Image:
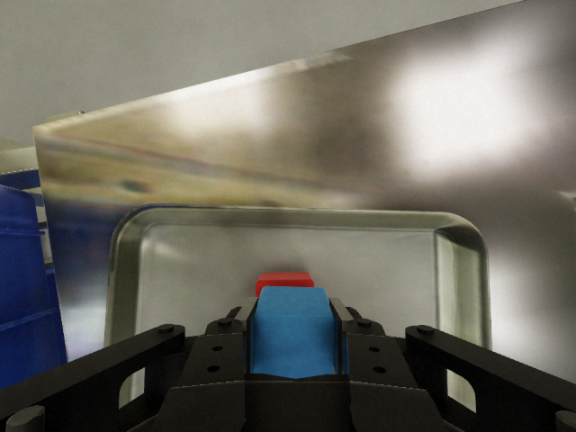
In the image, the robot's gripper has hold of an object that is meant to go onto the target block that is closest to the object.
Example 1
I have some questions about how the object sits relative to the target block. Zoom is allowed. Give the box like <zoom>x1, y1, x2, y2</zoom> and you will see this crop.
<zoom>190, 210, 350, 370</zoom>
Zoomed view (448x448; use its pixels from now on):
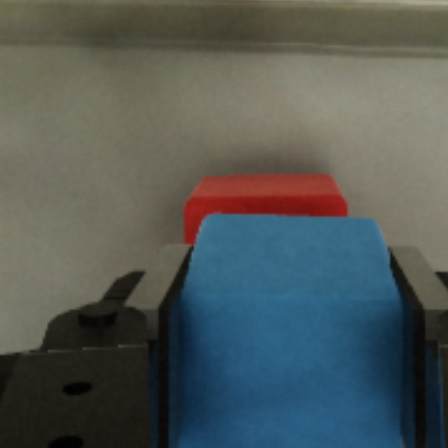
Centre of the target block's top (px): (266, 292)
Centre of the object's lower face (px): (288, 305)
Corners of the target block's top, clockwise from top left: (184, 201), (346, 199), (350, 385), (185, 387)
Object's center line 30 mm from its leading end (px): (289, 402)
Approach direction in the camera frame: [0.00, 0.07, 1.00]
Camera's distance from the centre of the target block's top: 16.5 cm
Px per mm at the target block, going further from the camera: 4.8
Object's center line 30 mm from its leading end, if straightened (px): (291, 369)
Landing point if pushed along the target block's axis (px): (287, 284)
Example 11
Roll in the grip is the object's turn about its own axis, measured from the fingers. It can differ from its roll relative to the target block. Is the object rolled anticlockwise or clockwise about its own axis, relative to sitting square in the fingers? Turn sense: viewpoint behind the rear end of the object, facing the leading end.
Clockwise
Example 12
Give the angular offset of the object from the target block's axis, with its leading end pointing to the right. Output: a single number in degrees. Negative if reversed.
0.6
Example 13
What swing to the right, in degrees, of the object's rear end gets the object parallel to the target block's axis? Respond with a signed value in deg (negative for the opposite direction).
0.6
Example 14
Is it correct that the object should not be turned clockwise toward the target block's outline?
Yes
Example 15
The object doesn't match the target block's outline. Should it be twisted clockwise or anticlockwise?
anticlockwise
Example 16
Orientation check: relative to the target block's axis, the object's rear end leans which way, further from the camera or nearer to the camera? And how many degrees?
Further, 9.9 degrees
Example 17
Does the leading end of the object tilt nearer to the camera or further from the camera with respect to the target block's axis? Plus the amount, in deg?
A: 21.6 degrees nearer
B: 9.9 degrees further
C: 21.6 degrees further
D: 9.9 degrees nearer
D
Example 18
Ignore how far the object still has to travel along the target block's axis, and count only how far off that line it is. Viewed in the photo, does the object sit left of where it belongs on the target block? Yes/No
No
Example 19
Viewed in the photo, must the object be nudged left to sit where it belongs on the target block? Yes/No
Yes
